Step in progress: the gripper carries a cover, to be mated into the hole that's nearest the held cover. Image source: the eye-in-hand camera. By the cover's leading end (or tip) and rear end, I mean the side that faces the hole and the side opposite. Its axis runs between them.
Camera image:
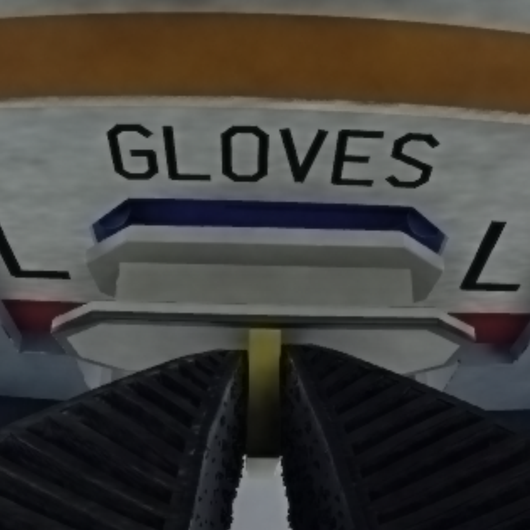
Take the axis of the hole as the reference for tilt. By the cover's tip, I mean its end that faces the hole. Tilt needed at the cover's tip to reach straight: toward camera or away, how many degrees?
Away, 8.5°
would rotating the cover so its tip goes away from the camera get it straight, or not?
yes
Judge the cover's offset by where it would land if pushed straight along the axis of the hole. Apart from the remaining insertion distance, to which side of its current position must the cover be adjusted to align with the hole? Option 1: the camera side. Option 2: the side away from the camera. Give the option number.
2
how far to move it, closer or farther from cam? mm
farther, 9.9 mm
